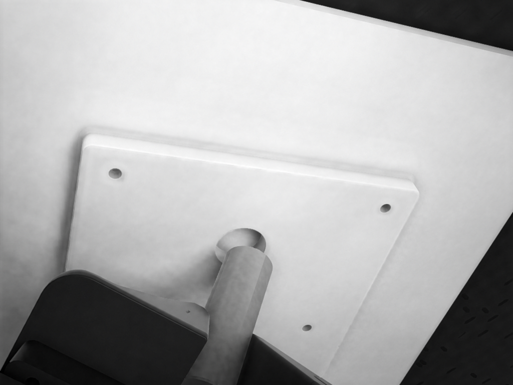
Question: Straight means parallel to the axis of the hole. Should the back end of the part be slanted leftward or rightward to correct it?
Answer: It should be slanted rightward.
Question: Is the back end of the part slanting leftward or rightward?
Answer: It slants leftward.
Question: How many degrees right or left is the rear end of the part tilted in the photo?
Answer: 25.1° left.
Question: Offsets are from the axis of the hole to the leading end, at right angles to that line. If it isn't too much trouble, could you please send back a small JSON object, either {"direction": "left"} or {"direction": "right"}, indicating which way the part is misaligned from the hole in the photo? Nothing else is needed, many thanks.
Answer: {"direction": "right"}
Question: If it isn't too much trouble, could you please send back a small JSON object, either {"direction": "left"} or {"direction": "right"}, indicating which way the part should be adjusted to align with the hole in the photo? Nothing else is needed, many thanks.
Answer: {"direction": "left"}
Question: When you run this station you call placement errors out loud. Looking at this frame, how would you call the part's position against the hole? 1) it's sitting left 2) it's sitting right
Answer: 2
